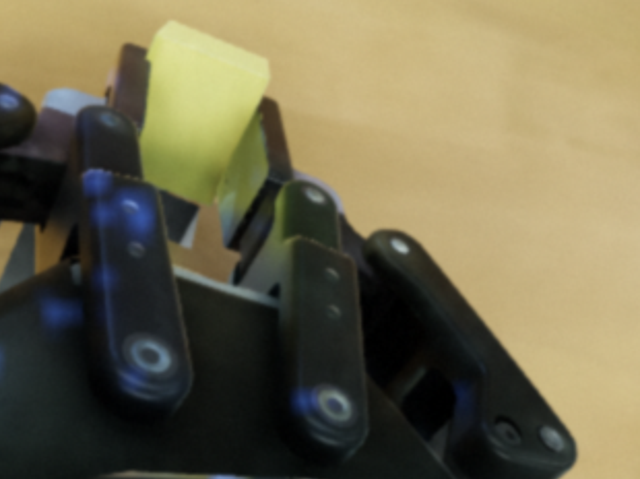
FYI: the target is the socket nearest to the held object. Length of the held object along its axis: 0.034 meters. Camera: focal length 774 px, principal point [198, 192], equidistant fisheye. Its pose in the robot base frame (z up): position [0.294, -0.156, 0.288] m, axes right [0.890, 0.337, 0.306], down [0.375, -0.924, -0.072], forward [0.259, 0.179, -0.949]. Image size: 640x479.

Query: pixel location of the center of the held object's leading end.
[163, 170]
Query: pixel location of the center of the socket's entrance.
[144, 204]
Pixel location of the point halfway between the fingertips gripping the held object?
[185, 105]
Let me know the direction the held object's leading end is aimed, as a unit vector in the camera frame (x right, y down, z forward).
[-0.39, 0.87, 0.32]
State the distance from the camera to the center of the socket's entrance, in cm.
19.8 cm
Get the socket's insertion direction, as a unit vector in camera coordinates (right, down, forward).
[-0.45, 0.83, 0.33]
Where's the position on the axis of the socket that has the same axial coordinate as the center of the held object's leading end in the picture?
[162, 167]
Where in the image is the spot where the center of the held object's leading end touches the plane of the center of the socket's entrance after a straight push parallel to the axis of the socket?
[144, 207]
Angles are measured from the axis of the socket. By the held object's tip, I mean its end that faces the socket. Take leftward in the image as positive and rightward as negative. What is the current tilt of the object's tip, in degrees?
-4°
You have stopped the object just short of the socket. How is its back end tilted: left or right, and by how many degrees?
Left, 4°
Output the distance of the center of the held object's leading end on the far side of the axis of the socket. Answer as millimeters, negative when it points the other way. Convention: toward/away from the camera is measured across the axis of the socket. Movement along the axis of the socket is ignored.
-1.6
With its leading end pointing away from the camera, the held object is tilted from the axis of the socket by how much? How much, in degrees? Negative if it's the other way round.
-1
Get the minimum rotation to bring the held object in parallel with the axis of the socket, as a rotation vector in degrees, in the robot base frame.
[2, 2, -3]
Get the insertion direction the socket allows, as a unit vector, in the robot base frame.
[0.00, -0.86, -0.51]
